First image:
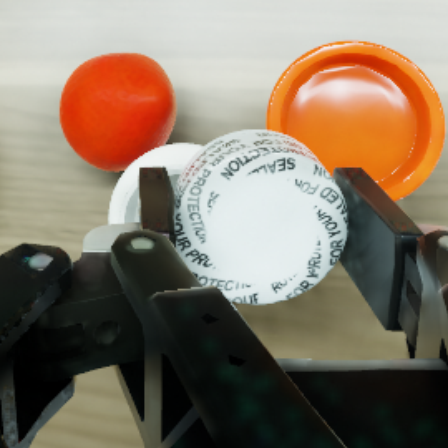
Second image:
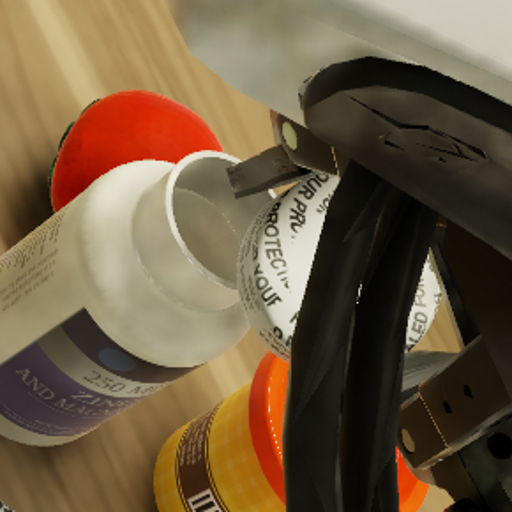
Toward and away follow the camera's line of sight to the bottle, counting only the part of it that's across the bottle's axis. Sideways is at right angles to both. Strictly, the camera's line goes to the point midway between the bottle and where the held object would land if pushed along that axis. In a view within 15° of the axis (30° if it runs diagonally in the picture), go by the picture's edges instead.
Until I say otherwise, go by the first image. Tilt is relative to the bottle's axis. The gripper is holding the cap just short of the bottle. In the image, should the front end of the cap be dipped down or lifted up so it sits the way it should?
down
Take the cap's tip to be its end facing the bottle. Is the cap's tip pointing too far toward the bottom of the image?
No
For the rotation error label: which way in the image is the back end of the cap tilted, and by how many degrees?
Right, 8°
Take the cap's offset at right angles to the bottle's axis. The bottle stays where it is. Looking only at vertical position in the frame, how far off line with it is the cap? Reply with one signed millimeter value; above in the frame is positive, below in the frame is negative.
+6.9 mm
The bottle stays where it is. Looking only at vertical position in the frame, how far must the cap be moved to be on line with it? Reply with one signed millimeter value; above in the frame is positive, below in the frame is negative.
-6.9 mm
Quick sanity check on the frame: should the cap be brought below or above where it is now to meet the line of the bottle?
Below
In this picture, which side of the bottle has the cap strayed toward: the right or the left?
It has strayed toward the right.
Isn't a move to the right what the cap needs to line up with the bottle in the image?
No
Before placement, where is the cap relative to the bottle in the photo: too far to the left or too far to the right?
It's too far to the right.
